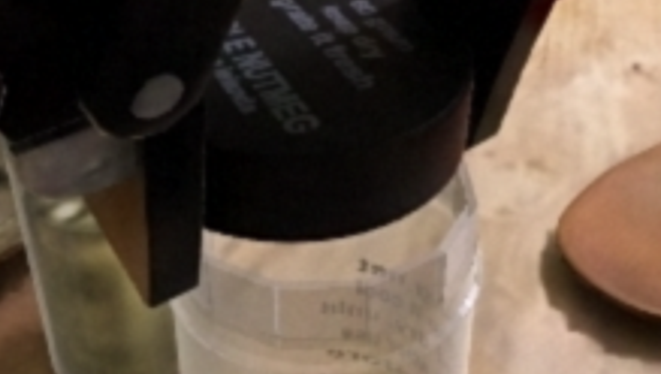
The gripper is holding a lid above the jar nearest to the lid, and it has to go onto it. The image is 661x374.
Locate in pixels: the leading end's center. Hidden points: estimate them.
(293, 123)

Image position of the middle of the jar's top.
(322, 183)

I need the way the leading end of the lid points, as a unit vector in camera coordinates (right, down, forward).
[-0.02, 0.86, 0.52]

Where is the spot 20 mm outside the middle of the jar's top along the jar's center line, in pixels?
(317, 59)

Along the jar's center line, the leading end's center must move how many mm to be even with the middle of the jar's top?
5.7 mm

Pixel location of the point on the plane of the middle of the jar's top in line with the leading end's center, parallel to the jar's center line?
(295, 155)

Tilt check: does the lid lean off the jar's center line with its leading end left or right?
Left

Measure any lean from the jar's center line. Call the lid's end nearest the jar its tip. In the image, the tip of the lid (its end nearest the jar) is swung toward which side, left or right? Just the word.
left

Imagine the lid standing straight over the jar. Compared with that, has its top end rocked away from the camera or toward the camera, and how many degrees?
Toward the camera, 5 degrees.

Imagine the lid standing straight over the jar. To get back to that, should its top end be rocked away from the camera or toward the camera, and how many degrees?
Away from the camera, 5 degrees.

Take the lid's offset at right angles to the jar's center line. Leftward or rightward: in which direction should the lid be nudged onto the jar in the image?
Rightward

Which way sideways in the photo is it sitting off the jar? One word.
left

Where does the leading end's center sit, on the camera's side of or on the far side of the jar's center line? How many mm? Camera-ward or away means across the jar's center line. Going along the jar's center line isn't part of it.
7.4 mm to the far side

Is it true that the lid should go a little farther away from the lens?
No
